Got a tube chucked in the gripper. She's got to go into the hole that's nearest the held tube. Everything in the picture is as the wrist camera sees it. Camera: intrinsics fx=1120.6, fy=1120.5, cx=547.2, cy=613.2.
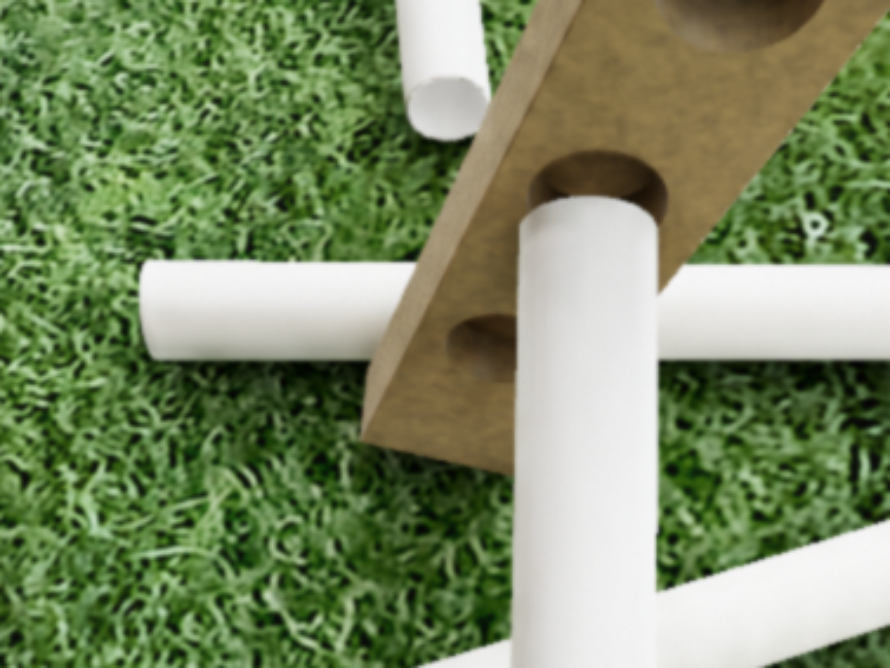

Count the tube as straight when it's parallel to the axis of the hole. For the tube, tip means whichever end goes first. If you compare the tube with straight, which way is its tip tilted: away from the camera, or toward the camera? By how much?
Toward the camera, 14 degrees
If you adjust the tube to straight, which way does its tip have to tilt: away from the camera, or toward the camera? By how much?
Away from the camera, 14 degrees
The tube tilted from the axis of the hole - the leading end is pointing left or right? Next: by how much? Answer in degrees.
Left, 1°
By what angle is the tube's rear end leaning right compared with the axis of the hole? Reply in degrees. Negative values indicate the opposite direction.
1
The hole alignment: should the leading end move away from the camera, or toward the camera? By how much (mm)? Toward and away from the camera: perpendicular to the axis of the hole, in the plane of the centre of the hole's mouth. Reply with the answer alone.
Toward, 3 mm
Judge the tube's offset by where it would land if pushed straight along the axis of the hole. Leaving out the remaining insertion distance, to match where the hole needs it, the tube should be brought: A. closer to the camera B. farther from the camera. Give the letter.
A
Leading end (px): (588, 230)
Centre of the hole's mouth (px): (597, 203)
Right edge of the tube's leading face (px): (656, 230)
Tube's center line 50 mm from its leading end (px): (585, 455)
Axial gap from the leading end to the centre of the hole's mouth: 4 mm
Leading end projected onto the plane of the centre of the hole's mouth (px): (588, 214)
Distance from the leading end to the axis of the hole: 4 mm
